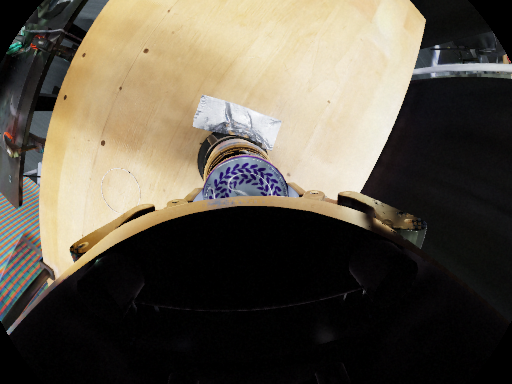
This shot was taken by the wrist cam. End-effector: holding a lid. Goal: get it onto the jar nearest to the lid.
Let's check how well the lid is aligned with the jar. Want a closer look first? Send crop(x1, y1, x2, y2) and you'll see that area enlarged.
crop(180, 110, 320, 250)
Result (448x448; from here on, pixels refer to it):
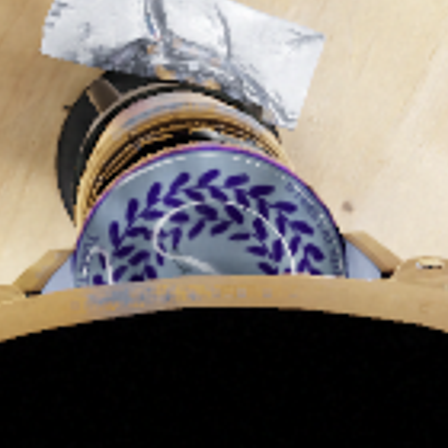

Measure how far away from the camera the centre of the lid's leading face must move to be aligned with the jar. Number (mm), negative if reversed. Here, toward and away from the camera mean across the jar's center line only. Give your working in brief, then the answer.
Leading end at (209, 283), jar at (200, 246)
Gap along the axis ≈ 15.4 mm
Pushed straight on, it lands at (203, 263)
Its miss has a component of 17.3 px away from the camera
Scale that way ≈ 3.67 px/mm
Offset = 17.3 / 3.67 = 4.7 mm
Final answer: -4.7

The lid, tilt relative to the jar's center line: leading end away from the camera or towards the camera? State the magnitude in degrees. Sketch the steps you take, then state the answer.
If it were straight, the lid would be seen about 21° from end-on
It's seen about 11° from end-on
Its rear end leans 21 - 11 = 10° towards the camera, so its leading end points away from the camera
Final answer: Away, 10 degrees

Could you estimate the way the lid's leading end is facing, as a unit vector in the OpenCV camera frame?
[-0.07, -0.16, 0.98]
